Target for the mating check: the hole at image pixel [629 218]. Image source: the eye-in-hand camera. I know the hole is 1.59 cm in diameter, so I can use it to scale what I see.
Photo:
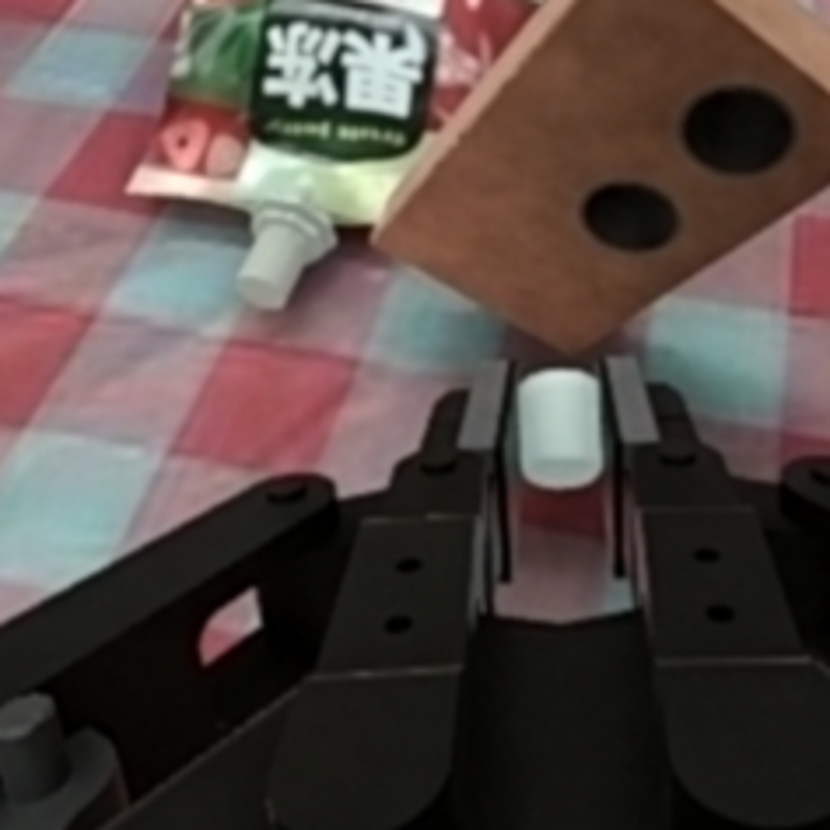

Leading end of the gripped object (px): (560, 390)
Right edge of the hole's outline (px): (675, 229)
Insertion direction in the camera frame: [0.20, -0.81, 0.56]
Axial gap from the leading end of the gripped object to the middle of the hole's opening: 22.0 mm
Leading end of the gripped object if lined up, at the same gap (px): (606, 321)
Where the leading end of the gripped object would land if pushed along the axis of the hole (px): (583, 294)
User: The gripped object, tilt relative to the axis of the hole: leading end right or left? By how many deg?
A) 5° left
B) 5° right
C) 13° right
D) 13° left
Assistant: D
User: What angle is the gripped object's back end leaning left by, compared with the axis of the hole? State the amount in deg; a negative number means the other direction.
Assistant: -13
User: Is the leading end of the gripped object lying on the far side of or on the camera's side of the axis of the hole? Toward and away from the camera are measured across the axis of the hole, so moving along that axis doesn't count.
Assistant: Far side
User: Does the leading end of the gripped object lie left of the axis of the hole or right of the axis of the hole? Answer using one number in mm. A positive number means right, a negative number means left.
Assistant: -5.0
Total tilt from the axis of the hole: 13°
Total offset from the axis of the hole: 24.1 mm
